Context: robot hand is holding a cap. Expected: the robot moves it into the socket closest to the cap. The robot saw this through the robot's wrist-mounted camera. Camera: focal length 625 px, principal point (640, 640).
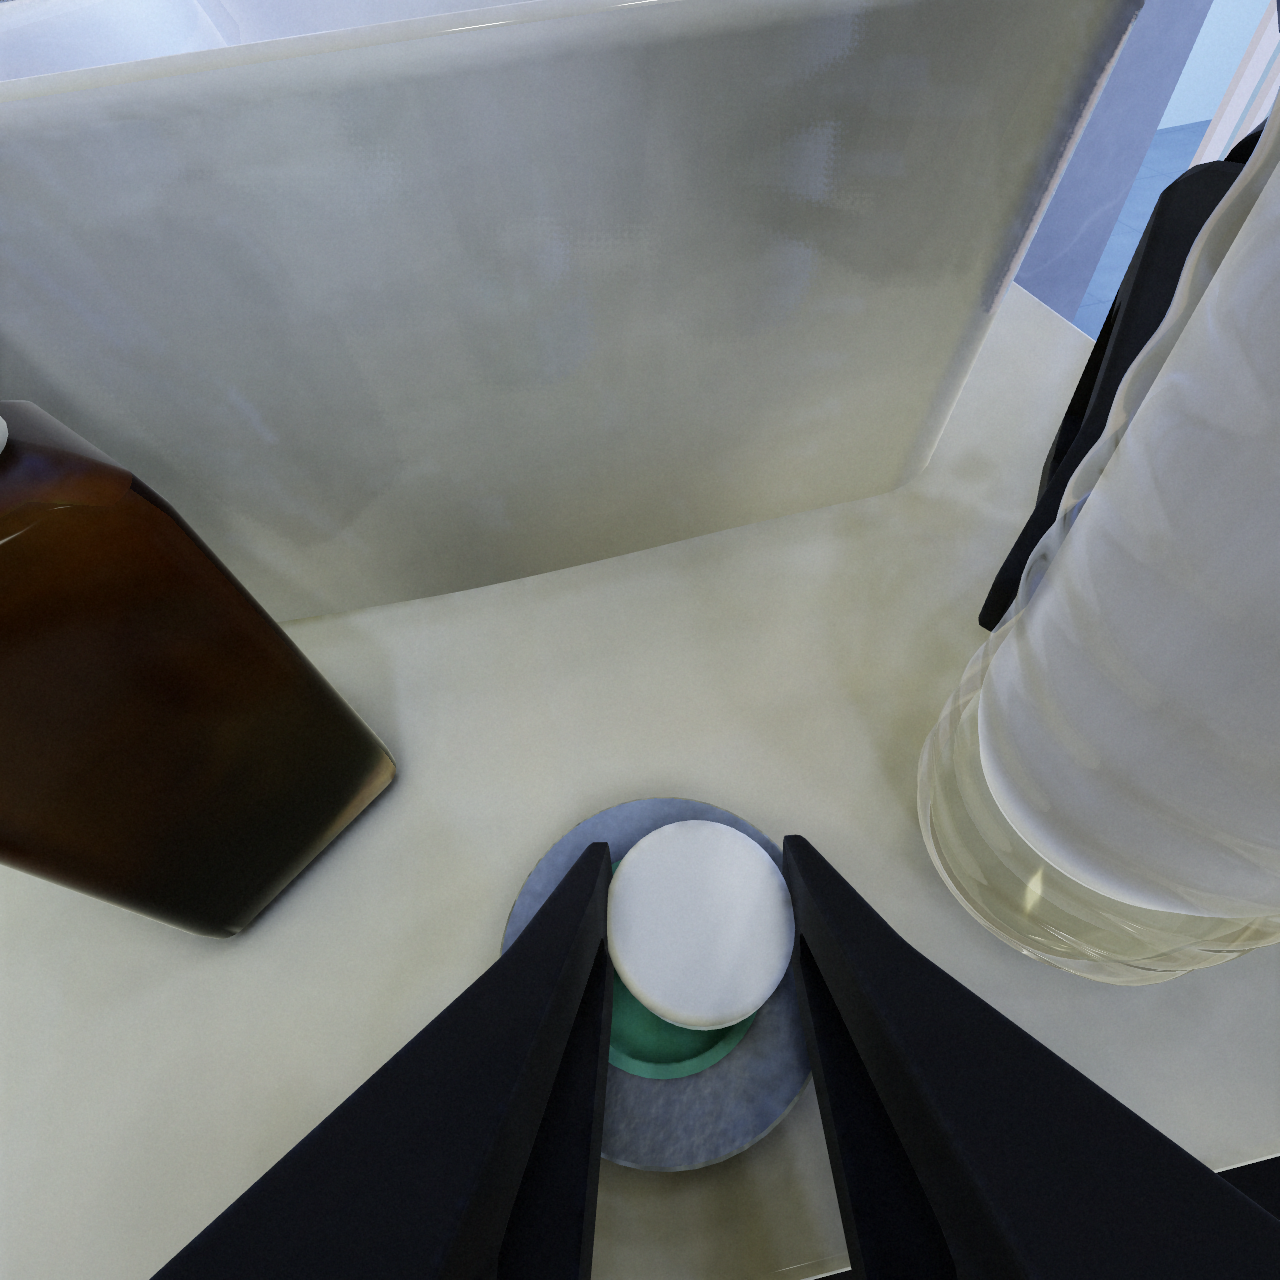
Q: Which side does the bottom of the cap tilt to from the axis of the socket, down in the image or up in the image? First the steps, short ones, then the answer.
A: Bottom at (699, 928)
10 mm back along its center line: (698, 918)
If it were straight, that would be at (697, 913)
The difference has a component of 5.7 px down in the image
At about 6.51 px/mm, that's 5.7 / 6.51 = 0.9 mm
Its top leans asin(0.9 / 10) = 5° that way, so its bottom points up in the image
=> up
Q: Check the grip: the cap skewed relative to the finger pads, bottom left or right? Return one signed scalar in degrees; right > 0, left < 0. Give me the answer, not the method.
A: 0
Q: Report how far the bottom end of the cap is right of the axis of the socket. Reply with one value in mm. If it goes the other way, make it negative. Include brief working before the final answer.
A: Bottom at (699, 928), socket at (661, 953)
Gap along the axis ≈ 3.4 mm
Pushed straight in, it lands at (699, 932)
Its miss has a component of 39.4 px right
Scale that way ≈ 5.57 px/mm
Offset = 39.4 / 5.57 = 7.1 mm
=> +7.1
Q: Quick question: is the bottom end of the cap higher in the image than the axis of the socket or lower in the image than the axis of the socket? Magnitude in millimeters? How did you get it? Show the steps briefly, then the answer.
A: Bottom at (699, 928), socket at (661, 953)
Gap along the axis ≈ 3.4 mm
Pushed straight in, it lands at (699, 932)
Its miss has a component of 19.3 px up in the image
Scale that way ≈ 6.06 px/mm
Offset = 19.3 / 6.06 = 3.2 mm
=> higher, 3.2 mm
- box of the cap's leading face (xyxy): [613, 840, 787, 1029]
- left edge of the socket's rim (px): (570, 955)
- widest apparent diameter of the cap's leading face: 191 px
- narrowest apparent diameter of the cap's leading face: 173 px
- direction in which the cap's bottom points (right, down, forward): [0.09, 0.54, 0.84]
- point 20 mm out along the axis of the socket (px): (651, 925)
